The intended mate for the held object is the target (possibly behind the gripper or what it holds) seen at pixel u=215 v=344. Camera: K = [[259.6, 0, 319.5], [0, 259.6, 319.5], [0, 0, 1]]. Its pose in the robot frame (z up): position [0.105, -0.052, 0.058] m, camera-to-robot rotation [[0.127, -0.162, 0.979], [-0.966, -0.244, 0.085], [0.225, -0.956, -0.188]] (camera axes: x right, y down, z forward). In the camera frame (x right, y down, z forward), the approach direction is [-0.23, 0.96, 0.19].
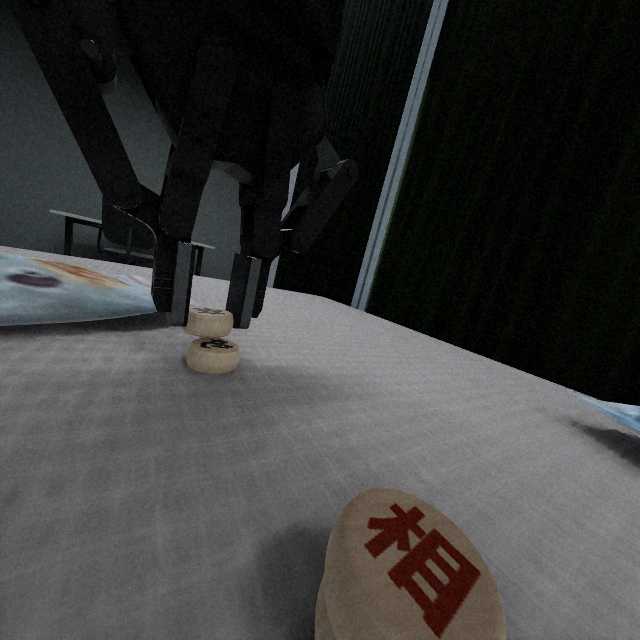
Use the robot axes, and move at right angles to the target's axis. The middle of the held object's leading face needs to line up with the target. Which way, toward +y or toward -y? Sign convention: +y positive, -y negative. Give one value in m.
-0.0081
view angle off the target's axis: 70°
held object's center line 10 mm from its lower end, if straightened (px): (209, 312)
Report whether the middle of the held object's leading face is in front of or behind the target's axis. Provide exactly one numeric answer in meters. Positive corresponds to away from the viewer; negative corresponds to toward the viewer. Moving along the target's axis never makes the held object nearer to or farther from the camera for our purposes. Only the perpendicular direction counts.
0.0076
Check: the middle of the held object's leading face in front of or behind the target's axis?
behind
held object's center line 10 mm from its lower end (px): (209, 312)
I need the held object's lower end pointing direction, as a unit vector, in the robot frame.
[0.00, -0.02, -1.00]
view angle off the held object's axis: 73°
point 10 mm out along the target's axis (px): (218, 325)
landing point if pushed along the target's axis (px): (205, 338)
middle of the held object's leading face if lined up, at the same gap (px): (216, 337)
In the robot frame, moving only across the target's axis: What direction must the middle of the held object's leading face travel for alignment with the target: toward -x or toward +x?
-x
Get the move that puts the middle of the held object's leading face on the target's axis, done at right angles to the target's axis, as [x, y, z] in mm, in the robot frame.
[-4.4, -8.1, 0.0]
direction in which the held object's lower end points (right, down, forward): [-0.21, 0.96, 0.18]
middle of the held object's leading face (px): (206, 331)
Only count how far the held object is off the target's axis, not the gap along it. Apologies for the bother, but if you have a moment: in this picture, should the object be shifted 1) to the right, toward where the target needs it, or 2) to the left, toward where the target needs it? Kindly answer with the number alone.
1
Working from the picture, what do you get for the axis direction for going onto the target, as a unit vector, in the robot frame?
[0.00, 0.00, -1.00]
